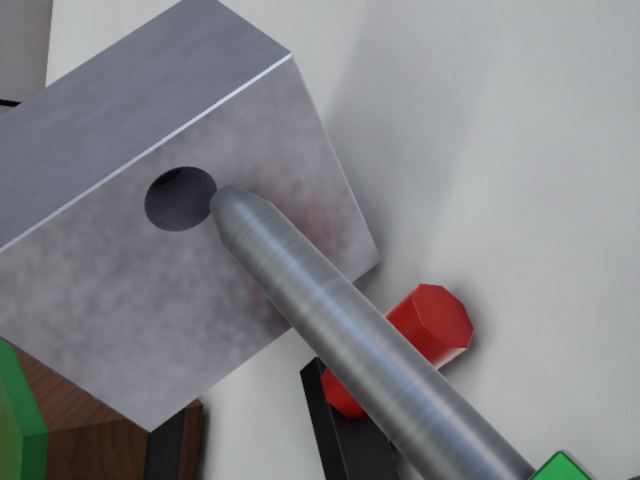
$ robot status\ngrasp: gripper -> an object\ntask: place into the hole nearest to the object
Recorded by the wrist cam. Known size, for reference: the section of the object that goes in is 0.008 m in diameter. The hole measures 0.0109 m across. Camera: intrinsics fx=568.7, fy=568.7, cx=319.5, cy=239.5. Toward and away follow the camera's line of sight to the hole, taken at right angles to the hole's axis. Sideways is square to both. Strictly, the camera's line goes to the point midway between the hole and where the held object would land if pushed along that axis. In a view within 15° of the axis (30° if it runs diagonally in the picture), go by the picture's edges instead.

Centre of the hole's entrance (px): (181, 200)
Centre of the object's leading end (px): (223, 198)
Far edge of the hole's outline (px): (199, 223)
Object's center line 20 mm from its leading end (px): (317, 300)
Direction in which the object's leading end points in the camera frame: [-0.61, -0.61, 0.51]

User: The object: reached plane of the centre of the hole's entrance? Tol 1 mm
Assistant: No
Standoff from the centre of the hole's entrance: 10.3 mm
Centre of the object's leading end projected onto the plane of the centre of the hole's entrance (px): (195, 162)

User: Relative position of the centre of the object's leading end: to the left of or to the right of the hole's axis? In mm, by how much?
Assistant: 4.7 mm right

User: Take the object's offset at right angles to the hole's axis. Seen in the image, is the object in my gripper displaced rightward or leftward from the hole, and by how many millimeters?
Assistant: Rightward, 4.7 mm

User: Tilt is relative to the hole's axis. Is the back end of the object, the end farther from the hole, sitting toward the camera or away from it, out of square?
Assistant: Away from it

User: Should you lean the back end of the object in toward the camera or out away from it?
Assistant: toward

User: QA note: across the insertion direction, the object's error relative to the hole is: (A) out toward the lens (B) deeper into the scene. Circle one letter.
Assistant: A

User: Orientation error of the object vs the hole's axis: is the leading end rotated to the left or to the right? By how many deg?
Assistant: 4° left
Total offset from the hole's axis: 6.2 mm
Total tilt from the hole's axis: 12°
